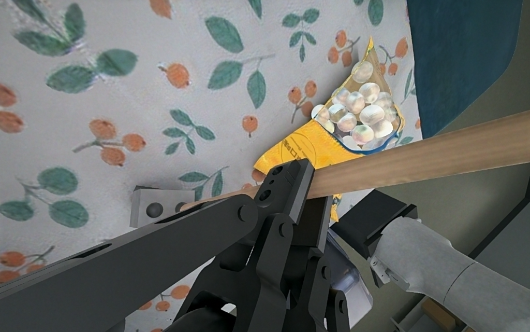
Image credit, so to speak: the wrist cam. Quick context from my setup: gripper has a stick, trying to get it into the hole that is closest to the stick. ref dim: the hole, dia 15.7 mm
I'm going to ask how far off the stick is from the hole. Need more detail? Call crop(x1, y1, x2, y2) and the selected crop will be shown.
crop(130, 170, 230, 270)
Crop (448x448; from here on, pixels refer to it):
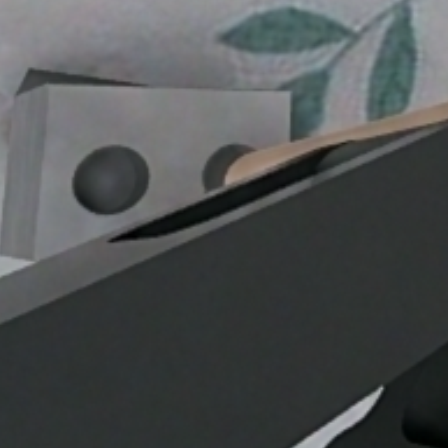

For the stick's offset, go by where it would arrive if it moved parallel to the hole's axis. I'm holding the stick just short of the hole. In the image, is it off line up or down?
down

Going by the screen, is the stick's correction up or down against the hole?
The correction is up on the screen.

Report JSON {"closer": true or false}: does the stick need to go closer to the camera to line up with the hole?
{"closer": false}

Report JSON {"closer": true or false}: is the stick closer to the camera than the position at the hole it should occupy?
{"closer": true}

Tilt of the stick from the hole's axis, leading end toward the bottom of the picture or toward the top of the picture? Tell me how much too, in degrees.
down, 4 deg
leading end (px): (254,184)
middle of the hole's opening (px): (235,175)
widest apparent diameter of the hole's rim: 66 px
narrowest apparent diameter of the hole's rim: 60 px
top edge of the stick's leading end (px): (254,152)
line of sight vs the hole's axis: 22 deg
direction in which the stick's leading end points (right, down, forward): [-0.72, 0.25, 0.65]
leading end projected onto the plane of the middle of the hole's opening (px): (229,185)
